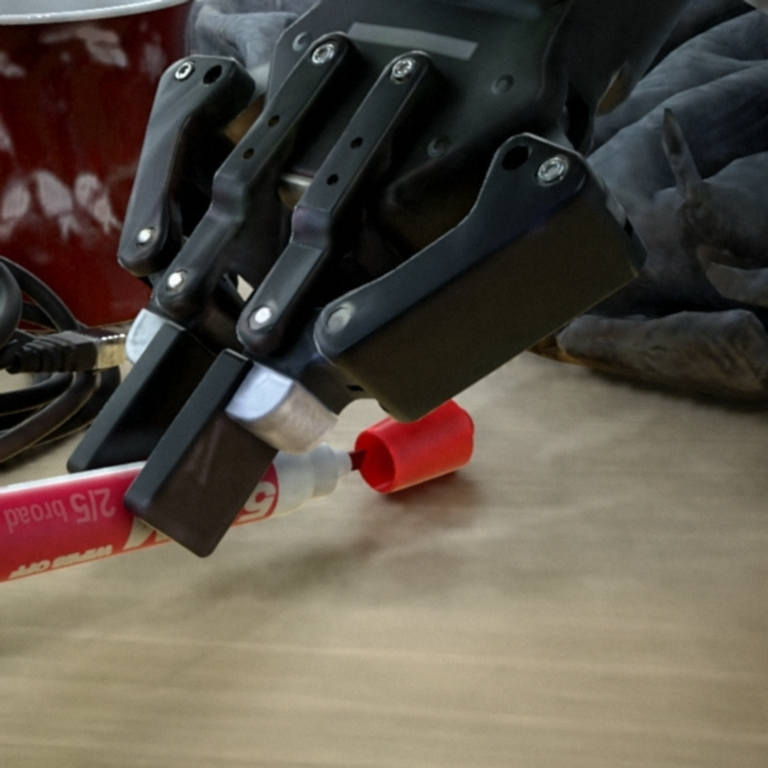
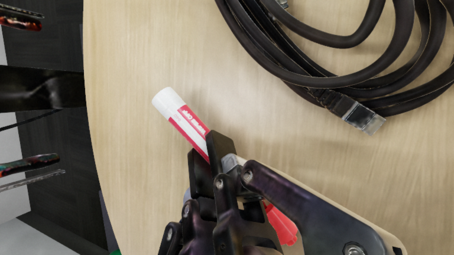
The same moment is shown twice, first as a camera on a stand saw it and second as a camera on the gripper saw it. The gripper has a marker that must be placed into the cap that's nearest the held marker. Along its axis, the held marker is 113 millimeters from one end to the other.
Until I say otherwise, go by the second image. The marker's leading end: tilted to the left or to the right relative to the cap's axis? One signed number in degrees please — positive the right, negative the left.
+4
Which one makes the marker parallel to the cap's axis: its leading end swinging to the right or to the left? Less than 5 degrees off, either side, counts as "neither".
neither
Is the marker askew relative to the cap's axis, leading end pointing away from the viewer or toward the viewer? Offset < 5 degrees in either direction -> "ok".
Away
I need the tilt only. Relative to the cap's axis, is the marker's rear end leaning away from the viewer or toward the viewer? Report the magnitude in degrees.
Toward, 9 degrees
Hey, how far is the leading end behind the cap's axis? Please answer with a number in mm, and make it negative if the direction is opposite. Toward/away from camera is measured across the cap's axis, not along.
-2.5
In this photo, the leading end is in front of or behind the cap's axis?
In front
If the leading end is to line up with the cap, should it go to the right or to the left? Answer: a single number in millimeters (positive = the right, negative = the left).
-0.1
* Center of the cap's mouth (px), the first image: (375,461)
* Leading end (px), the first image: (364,455)
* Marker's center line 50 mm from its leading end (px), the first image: (180,493)
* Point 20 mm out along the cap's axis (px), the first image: (308,490)
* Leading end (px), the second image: (265,207)
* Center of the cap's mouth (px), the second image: (267,209)
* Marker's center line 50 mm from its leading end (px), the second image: (219,158)
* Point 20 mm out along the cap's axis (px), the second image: (249,188)
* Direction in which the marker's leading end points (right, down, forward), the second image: [0.68, 0.73, 0.02]
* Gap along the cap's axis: 2.2 mm
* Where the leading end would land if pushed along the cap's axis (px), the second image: (267,210)
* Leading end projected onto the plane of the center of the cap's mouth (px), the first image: (371,452)
